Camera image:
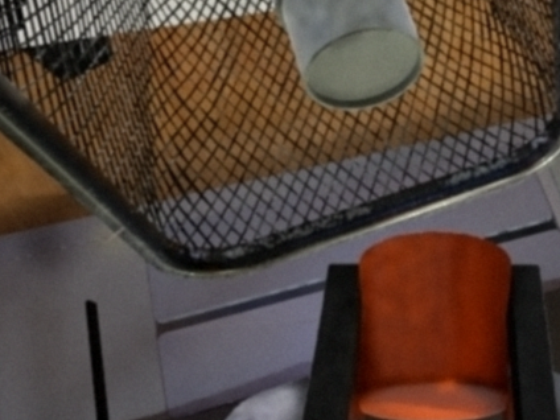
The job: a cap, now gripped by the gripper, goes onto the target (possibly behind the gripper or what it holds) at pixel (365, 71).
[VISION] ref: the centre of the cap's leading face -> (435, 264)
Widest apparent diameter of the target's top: 125 px
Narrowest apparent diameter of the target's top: 77 px
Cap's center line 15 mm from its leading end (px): (434, 344)
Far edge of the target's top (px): (377, 106)
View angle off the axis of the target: 51.4°
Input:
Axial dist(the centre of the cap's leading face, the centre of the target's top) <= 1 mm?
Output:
No
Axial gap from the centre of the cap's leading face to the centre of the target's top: 38.5 mm
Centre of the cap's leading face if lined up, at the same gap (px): (422, 241)
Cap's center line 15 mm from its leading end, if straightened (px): (461, 339)
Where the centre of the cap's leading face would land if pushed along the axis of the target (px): (380, 100)
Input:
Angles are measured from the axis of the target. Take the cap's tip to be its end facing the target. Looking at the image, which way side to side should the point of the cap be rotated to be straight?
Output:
Left
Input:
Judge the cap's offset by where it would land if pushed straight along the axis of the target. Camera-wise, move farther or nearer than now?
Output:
Nearer
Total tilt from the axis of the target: 17.4°
